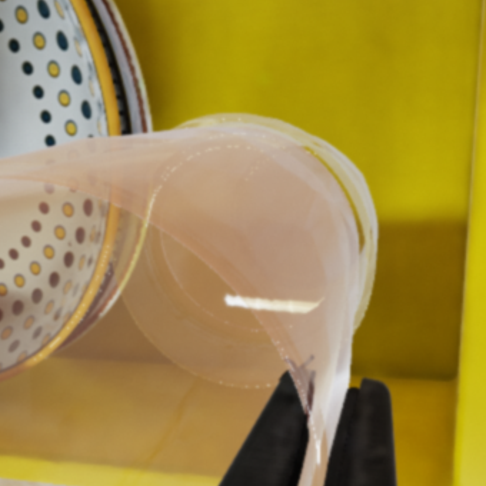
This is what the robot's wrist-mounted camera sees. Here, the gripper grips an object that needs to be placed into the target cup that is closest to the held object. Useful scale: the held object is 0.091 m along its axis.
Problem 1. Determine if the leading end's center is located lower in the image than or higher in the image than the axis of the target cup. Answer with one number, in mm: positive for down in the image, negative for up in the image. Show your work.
Leading end at (249, 244), target cup at (236, 261)
Gap along the axis ≈ 14.9 mm
Pushed straight in, it lands at (264, 234)
Its miss has a component of 27.8 px up in the image
Scale that way ≈ 3.32 px/mm
Offset = 27.8 / 3.32 = 8.4 mm
Final answer: -8.4
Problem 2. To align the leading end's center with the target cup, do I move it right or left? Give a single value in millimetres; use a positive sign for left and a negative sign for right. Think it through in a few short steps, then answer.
Leading end at (249, 244), target cup at (236, 261)
Gap along the axis ≈ 14.9 mm
Pushed straight in, it lands at (264, 234)
Its miss has a component of 28.6 px right
Scale that way ≈ 3.19 px/mm
Offset = 28.6 / 3.19 = 9.0 mm
Final answer: 9.0
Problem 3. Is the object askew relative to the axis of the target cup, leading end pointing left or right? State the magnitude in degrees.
Right, 2°
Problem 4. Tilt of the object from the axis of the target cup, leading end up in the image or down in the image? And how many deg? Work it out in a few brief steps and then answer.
Leading end at (249, 244)
50 mm back along its center line: (174, 321)
If it were straight, that would be at (177, 287)
The difference has a component of 35.2 px down in the image
At about 4.61 px/mm, that's 35.2 / 4.61 = 7.6 mm
Its rear end leans asin(7.6 / 50) = 9° that way, so its leading end points up in the image
Final answer: Up, 9°
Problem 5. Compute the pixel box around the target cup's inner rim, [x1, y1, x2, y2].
[118, 124, 367, 382]
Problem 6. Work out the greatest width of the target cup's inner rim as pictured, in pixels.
267 px
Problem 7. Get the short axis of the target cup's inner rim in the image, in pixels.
243 px
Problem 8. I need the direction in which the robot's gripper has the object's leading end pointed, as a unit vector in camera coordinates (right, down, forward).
[0.26, -0.49, 0.83]
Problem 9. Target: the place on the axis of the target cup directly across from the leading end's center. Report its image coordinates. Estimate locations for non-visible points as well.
(219, 272)
